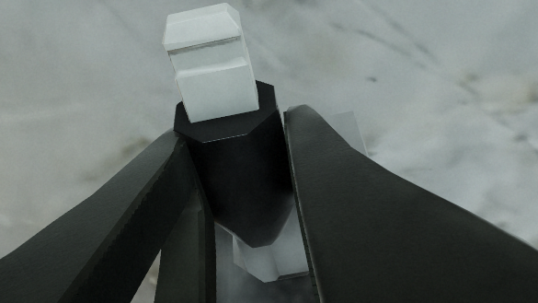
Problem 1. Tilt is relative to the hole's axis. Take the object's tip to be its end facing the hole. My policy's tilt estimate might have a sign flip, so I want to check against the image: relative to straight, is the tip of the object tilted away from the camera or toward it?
The tip is tilted toward the camera.
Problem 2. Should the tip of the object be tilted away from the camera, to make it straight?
Yes
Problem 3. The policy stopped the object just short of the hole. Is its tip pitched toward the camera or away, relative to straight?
Its tip is pitched toward the camera.
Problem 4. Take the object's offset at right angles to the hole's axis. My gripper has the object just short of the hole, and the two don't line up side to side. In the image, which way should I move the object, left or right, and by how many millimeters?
Right, 3.6 mm
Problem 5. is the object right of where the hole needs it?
no
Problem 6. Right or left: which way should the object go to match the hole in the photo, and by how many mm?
Right, 3.6 mm
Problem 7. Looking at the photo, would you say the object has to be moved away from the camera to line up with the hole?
No
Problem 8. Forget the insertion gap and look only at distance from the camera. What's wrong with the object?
Too far from the camera.
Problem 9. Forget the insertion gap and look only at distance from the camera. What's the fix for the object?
Move it toward the camera.
